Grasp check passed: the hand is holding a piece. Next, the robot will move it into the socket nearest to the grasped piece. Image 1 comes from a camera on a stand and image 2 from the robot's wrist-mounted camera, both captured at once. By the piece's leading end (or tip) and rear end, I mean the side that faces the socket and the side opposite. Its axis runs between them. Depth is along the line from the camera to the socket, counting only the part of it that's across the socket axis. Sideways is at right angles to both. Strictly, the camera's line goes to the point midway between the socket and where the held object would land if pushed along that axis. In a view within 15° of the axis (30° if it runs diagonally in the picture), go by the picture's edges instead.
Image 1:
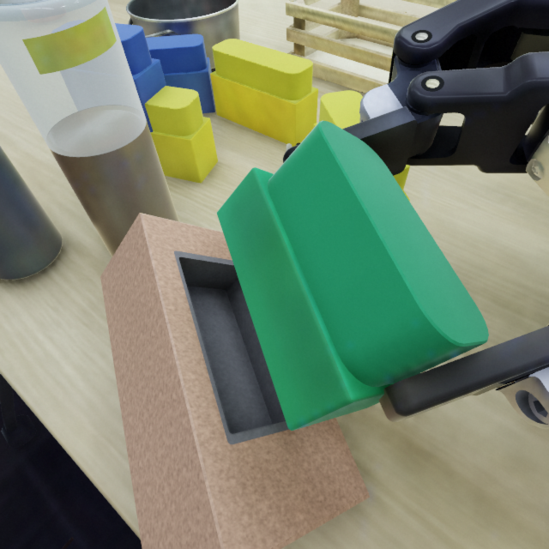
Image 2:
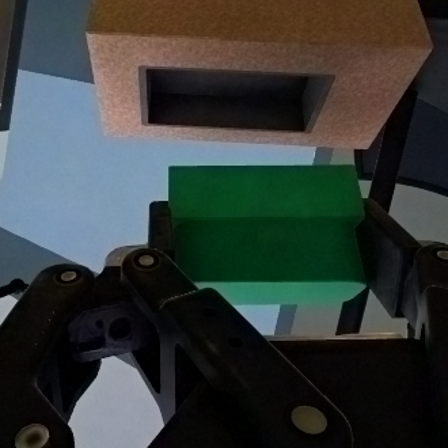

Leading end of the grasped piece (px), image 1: (289, 306)
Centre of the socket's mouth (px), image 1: (240, 333)
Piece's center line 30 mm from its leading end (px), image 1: (370, 243)
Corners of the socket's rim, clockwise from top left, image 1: (178, 256), (246, 267), (305, 416), (229, 434)
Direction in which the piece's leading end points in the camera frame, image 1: [-0.60, 0.54, 0.58]
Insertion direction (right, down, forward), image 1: [-0.61, 0.59, 0.53]
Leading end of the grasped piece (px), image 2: (254, 186)
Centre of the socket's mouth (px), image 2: (230, 102)
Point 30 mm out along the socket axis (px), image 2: (232, 168)
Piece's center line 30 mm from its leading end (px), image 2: (263, 267)
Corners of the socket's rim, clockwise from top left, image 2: (145, 68), (327, 77), (304, 131), (148, 123)
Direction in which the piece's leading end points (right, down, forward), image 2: [-0.01, -0.86, 0.51]
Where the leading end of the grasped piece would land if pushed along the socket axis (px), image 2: (251, 116)
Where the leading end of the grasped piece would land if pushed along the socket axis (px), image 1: (228, 358)
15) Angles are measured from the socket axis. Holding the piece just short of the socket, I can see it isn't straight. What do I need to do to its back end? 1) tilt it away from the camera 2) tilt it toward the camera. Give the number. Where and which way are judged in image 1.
1
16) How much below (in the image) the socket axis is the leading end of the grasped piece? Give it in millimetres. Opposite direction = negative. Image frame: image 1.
3.8
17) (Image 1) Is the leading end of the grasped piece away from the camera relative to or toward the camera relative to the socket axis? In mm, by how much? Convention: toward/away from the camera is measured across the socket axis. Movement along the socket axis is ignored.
Toward, 11.9 mm
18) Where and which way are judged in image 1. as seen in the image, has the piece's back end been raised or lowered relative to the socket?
it's been lowered.
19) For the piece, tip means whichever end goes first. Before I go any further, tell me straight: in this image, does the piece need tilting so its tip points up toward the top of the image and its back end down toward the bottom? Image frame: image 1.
No
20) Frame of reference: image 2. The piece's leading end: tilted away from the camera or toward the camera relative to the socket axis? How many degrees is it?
Toward, 3°
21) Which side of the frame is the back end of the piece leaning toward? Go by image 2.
Right
